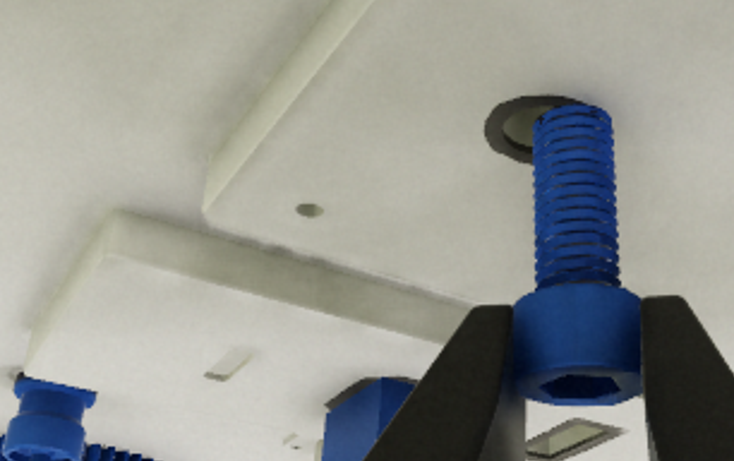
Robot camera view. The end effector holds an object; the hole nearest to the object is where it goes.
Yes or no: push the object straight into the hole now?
No. Swing the object's back end 4.4 degrees nearer to the camera, pivoting on its leading end. Move the object 3 mm to the left and 2 mm further from the camera. Then guide it straight in.
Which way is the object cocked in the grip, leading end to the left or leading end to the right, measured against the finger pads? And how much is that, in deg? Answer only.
left, 0.4 degrees
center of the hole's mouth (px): x=543, y=131
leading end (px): x=572, y=124
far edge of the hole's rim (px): x=544, y=154
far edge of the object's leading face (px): x=572, y=145
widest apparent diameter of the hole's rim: 84 px
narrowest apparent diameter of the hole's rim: 48 px
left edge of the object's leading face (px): x=531, y=126
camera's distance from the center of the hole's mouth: 11.7 cm
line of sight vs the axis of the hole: 55.1 degrees
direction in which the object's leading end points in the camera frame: [0.01, -0.91, 0.42]
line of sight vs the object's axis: 59.2 degrees
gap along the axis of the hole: 1 mm
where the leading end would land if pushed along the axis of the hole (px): x=572, y=119
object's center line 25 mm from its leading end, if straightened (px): x=578, y=347
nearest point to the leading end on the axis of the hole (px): x=543, y=136
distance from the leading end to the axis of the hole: 4 mm
